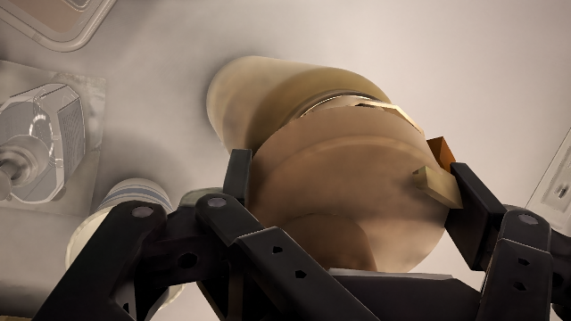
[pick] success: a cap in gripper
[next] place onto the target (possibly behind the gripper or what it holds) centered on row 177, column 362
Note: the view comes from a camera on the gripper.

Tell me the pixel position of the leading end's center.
[339, 190]
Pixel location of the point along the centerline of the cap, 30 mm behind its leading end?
[355, 244]
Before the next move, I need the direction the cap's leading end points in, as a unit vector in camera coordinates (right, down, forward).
[-0.08, -0.55, 0.83]
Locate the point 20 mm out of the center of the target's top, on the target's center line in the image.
[384, 191]
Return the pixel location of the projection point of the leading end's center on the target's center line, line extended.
[377, 187]
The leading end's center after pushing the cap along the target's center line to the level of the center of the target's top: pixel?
[326, 180]
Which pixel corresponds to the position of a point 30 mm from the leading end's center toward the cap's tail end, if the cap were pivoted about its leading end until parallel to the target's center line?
[372, 218]
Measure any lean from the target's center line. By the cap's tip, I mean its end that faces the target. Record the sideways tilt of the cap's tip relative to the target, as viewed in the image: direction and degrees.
Right, 10°
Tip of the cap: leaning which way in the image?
Right
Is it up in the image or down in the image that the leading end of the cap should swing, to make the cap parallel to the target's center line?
down
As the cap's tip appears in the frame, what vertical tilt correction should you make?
Tip tilted down
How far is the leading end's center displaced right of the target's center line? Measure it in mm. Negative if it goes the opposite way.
-16.5
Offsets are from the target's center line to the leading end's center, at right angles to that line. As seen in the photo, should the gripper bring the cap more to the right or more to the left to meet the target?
It should bring it more to the right.
